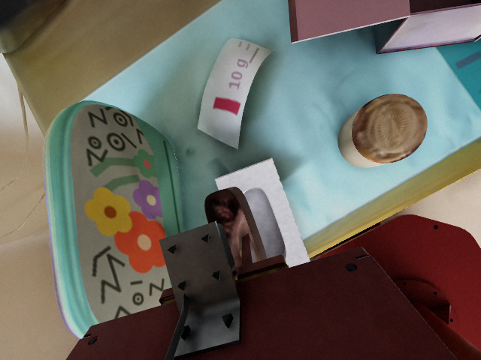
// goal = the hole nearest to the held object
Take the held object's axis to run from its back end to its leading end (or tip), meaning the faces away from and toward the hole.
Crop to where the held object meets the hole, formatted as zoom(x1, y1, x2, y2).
zoom(160, 140, 320, 300)
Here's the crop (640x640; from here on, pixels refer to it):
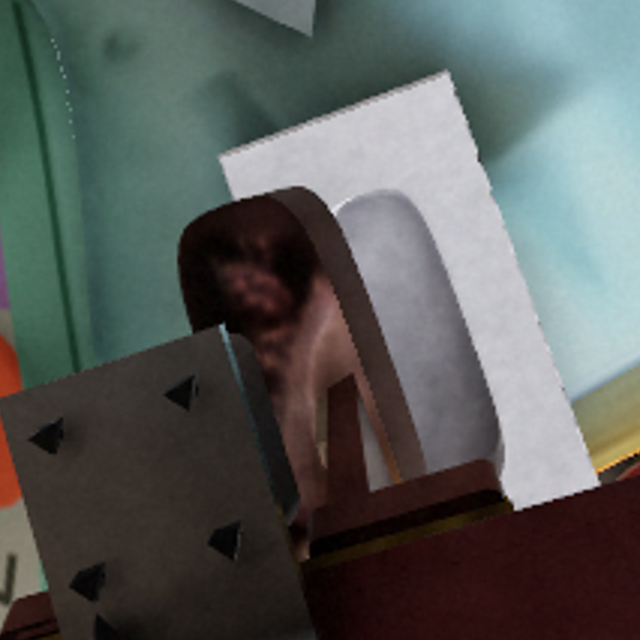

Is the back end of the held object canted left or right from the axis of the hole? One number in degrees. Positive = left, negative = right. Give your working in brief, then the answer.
Leading end at [327, 363]
30 mm back along its center line: [303, 401]
If it were straight, that would be at [308, 396]
The difference has a component of 4.5 px left
At about 5.22 px/mm, that's 4.5 / 5.22 = 0.9 mm
Its back end leans asin(0.9 / 30) = 2° that way, so its leading end points right
So: 2

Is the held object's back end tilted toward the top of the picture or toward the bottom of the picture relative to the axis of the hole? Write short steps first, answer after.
Leading end at [327, 363]
30 mm back along its center line: [303, 401]
If it were straight, that would be at [308, 396]
The difference has a component of 4.7 px toward the bottom of the picture
At about 5.28 px/mm, that's 4.7 / 5.28 = 0.9 mm
Its back end leans asin(0.9 / 30) = 2° that way, so its leading end points toward the top of the picture
So: Down

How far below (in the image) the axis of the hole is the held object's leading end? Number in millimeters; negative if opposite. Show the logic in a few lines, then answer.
Leading end at [327, 363], hole at [413, 343]
Gap along the axis ≈ 36.3 mm
Pushed straight in, it lands at [343, 334]
Its miss has a component of 7.2 px toward the top of the picture
Scale that way ≈ 3.89 px/mm
Offset = 7.2 / 3.89 = 1.9 mm
So: -1.9
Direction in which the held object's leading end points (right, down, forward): [0.15, -0.02, 0.99]
